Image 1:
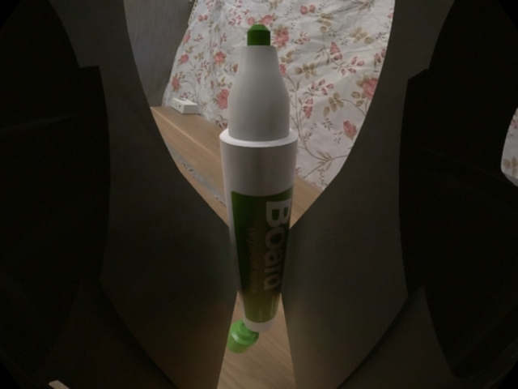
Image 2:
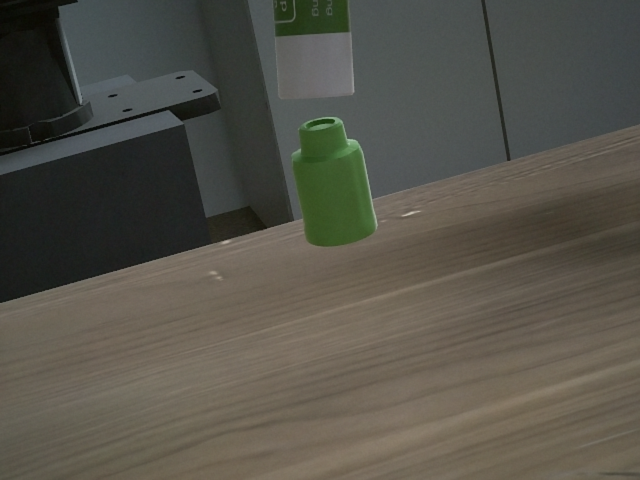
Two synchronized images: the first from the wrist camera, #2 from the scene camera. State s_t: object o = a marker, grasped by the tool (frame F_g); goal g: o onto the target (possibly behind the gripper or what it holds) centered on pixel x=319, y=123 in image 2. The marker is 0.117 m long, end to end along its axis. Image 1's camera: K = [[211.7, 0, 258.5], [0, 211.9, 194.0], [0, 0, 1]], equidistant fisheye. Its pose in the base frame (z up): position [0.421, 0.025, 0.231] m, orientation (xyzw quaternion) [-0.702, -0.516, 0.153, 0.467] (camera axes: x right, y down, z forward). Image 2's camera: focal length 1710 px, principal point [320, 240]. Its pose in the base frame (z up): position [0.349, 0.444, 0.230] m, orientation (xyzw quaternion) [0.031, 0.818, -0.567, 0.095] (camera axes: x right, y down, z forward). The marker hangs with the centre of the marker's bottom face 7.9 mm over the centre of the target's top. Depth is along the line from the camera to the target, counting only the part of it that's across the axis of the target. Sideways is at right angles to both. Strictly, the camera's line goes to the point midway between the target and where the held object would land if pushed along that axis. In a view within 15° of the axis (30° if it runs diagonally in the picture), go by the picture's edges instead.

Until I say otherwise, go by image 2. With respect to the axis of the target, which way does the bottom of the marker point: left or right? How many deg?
left, 8 degrees
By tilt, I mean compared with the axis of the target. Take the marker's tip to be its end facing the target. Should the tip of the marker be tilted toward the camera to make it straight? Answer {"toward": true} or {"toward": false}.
{"toward": false}
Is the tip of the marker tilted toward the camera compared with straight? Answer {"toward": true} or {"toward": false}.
{"toward": true}
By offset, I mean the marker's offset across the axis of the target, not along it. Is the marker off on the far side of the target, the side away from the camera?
No
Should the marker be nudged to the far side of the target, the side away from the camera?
Yes
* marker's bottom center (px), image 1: [259, 318]
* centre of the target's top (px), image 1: [248, 327]
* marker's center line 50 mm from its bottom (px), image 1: [259, 259]
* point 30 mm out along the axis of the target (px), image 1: [264, 304]
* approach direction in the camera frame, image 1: [-0.27, 0.81, 0.52]
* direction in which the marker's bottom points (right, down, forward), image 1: [0.00, 0.84, 0.54]
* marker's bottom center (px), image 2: [316, 96]
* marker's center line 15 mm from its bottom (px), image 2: [312, 30]
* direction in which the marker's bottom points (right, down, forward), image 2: [0.06, 0.99, 0.11]
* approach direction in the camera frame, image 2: [0.19, 0.92, 0.34]
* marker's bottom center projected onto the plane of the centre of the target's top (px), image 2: [323, 129]
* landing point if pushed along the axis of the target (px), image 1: [255, 323]
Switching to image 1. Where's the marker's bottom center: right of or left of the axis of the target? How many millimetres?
right, 2.0 mm
